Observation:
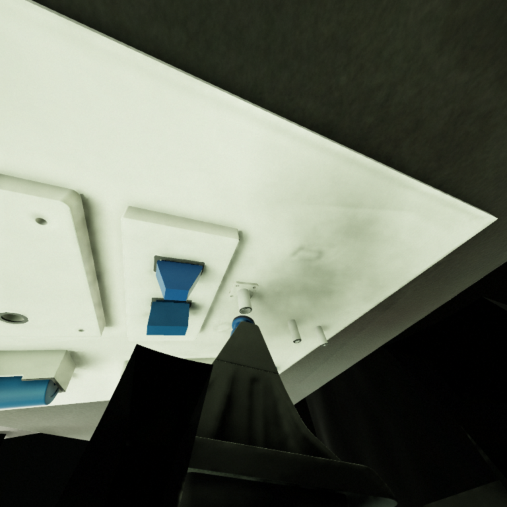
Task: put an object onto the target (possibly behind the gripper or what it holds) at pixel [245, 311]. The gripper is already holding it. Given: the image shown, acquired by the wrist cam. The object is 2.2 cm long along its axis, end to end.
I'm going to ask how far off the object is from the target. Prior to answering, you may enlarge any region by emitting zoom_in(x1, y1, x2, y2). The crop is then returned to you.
zoom_in(200, 260, 300, 360)
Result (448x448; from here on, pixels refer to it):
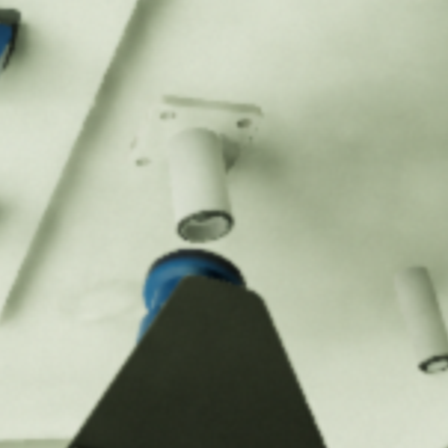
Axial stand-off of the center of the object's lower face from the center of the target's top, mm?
7 mm
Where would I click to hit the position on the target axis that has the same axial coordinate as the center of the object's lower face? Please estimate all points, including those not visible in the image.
x=211, y=272
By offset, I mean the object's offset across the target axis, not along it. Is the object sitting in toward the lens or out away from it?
out
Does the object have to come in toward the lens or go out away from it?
in
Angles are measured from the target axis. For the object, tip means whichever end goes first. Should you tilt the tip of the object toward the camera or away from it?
toward
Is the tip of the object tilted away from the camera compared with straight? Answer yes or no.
yes
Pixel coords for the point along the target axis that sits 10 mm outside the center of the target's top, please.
x=215, y=295
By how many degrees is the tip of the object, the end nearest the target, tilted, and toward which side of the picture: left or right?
13° to the right
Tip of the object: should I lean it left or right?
Left.
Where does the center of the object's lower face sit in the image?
x=196, y=283
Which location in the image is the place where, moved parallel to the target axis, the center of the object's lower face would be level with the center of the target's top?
x=190, y=240
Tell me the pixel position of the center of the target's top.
x=205, y=229
